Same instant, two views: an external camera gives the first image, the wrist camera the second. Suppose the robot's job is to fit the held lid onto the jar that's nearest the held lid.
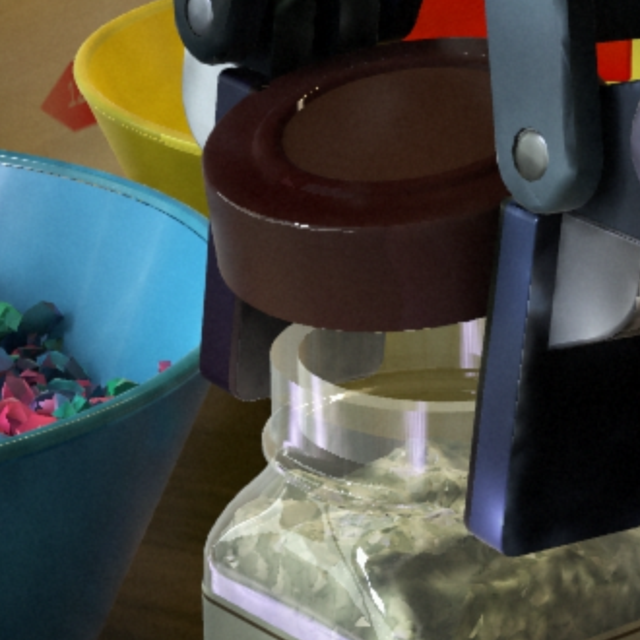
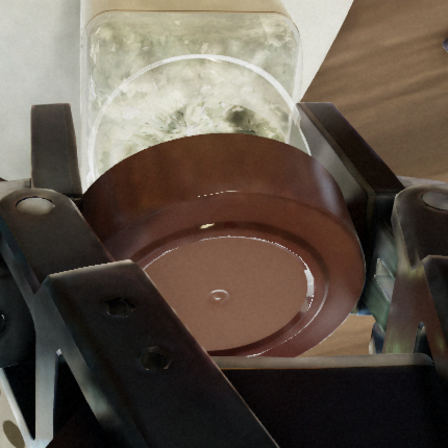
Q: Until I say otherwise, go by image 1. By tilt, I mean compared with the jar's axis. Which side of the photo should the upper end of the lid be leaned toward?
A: The right.
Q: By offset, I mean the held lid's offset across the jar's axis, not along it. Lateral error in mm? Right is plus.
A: -2 mm
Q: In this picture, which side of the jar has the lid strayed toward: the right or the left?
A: It has strayed toward the left.
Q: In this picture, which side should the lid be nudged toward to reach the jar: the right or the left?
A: It should be nudged toward the right.
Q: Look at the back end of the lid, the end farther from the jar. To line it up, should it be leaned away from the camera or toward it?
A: Away
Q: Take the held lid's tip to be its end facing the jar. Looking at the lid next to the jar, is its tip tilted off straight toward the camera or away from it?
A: Its tip is tilted off away from the camera.
